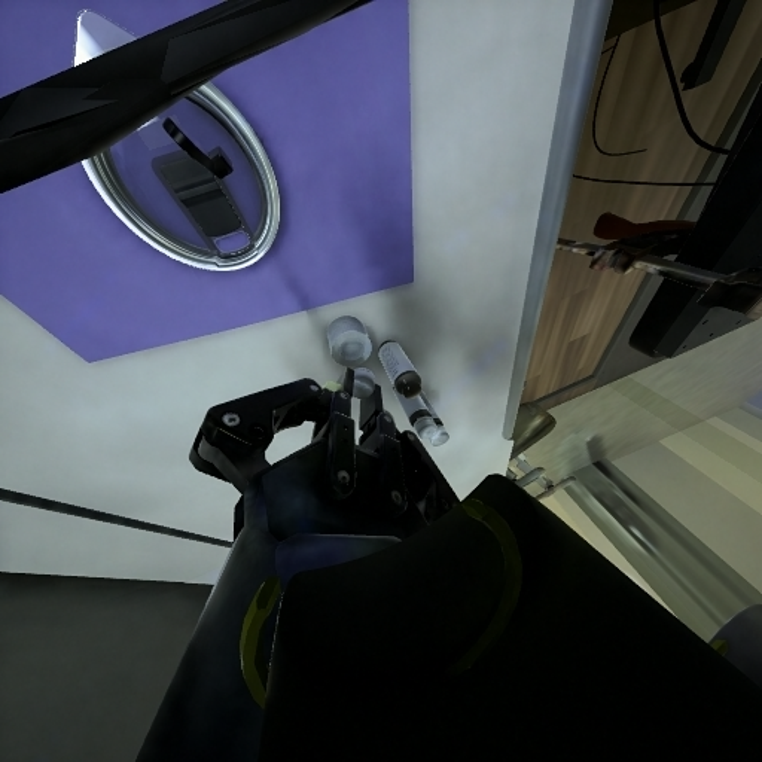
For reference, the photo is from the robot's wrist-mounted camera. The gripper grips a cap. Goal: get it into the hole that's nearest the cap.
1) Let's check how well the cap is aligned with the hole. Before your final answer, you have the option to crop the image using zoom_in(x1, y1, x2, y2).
zoom_in(290, 300, 440, 450)
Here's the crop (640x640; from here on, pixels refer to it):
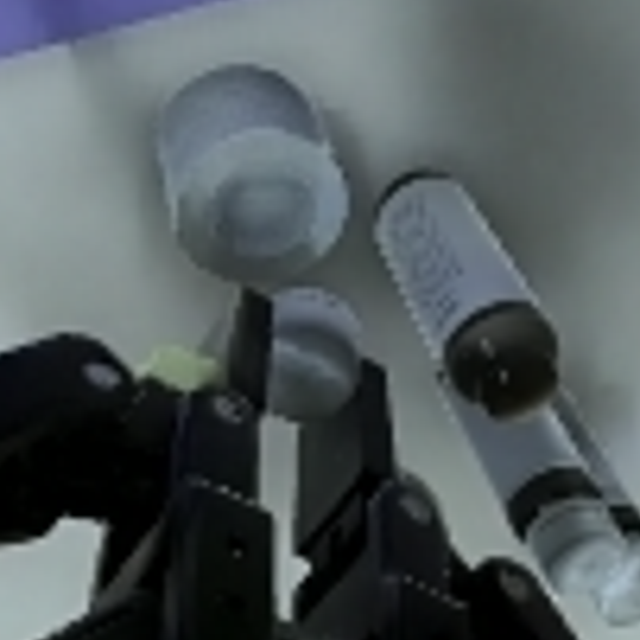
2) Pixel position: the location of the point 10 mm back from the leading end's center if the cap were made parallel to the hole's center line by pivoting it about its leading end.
[317, 371]
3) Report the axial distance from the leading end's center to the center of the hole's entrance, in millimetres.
28.4 mm
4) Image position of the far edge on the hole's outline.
[278, 254]
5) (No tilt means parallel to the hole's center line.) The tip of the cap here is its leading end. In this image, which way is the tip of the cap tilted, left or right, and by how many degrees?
Right, 12 degrees
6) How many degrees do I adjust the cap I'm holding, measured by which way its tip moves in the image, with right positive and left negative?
-12°
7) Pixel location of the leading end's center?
[304, 337]
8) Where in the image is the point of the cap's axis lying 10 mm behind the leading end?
[303, 366]
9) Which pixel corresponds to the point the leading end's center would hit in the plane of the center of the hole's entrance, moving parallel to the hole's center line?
[274, 252]
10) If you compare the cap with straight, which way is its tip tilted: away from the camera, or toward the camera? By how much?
Away from the camera, 12 degrees
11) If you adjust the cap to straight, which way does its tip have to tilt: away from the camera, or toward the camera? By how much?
Toward the camera, 12 degrees
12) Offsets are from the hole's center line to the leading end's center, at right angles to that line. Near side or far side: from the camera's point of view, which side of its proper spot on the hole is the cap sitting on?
Far side
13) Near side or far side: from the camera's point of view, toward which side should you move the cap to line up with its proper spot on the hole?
Near side
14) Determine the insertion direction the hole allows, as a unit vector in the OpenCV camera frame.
[-0.28, -0.63, 0.72]
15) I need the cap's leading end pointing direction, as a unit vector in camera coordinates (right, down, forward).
[-0.04, -0.53, 0.85]
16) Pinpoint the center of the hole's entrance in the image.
[263, 212]
